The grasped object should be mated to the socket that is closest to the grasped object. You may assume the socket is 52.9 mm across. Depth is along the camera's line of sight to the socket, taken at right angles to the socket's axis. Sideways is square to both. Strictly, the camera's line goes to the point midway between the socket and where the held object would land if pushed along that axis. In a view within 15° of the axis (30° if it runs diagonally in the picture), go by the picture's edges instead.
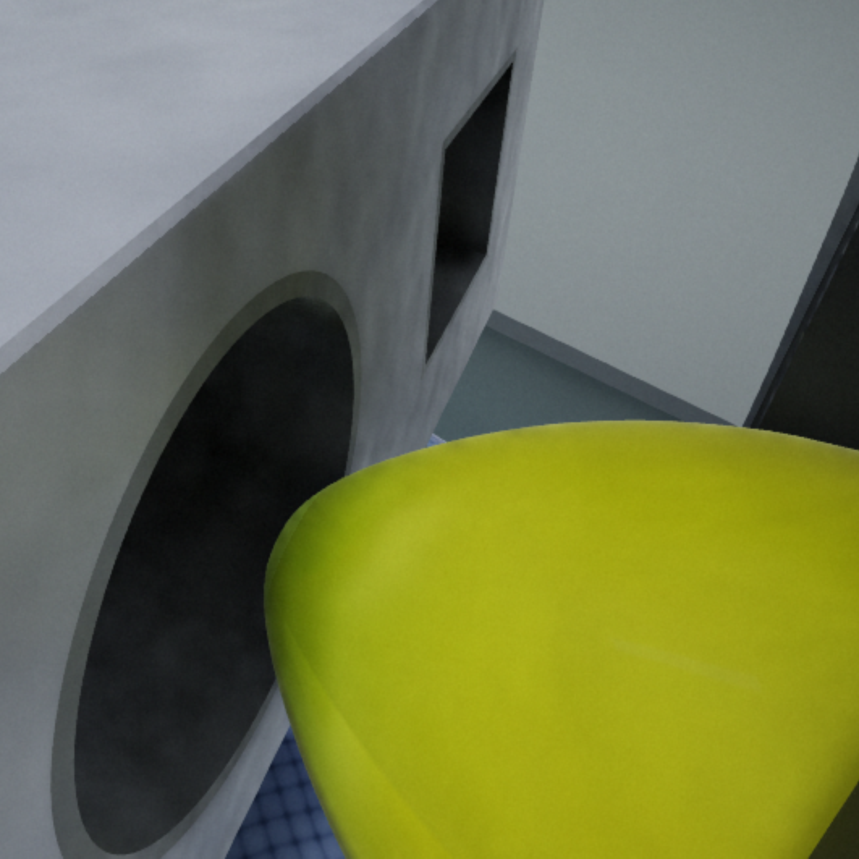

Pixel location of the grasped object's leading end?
(281, 538)
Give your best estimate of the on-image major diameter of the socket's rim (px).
591 px
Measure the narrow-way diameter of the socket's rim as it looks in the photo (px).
194 px
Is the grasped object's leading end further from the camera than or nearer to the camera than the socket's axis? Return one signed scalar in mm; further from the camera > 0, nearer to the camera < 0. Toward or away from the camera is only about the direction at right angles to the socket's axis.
-2.1
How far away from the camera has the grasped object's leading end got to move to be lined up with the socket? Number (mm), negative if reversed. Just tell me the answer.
2.1
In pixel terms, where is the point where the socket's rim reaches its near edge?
(129, 522)
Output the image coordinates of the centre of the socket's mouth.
(250, 561)
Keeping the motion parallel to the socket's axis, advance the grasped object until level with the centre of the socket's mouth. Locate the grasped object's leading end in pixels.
(254, 528)
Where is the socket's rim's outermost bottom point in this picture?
(145, 848)
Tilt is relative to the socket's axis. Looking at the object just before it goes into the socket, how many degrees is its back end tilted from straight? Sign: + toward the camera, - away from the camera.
-4°
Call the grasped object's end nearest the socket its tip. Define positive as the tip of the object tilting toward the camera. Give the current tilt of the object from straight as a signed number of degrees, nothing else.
4
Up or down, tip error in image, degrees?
Up 8°
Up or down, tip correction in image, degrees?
Down 8°
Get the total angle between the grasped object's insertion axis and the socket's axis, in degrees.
9°
